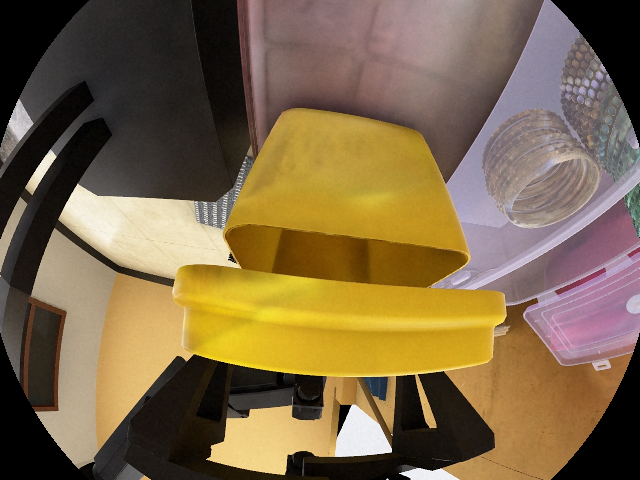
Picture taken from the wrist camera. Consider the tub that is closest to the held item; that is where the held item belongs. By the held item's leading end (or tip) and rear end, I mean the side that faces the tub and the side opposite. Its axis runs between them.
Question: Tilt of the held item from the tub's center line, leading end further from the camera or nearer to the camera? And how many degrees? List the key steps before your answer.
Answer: If it were straight, the held item would be seen about 84° from end-on
It's seen about 82° from end-on
Its rear end leans 84 - 82 = 2° nearer to the camera, so its leading end points further from the camera
Answer: 2 degrees further
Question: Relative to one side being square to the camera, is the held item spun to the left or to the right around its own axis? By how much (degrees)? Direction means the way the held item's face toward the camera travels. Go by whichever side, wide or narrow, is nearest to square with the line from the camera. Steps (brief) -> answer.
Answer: Across its leading end, its midline runs from [228, 314] to [413, 331]
Square to the camera, that would run from [232, 317] to [419, 329]
So it's rolled about 8° to the right
Answer: 8 degrees right
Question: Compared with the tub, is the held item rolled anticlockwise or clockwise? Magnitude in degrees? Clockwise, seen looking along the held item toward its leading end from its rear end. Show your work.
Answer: Across its leading end, its midline runs from [228, 314] to [413, 331]
Matched to the tub, that would run from [228, 315] to [414, 331]
So it's rolled about 1° clockwise
Answer: 1 degree clockwise
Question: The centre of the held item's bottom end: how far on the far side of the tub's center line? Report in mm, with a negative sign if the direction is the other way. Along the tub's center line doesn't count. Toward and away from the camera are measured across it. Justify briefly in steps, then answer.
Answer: Leading end at [325, 328], tub at [330, 294]
Gap along the axis ≈ 18.5 mm
Pushed straight on, it lands at [328, 289]
Its miss has a component of 4.3 px nearer to the camera
Scale that way ≈ 0.52 px/mm
Offset = 4.3 / 0.52 = 8.3 mm
Answer: -8.3
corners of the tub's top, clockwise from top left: [209, 215], [486, 251], [369, 317], [263, 306]
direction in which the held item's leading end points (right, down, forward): [0.08, -0.86, 0.50]
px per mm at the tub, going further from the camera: 0.5
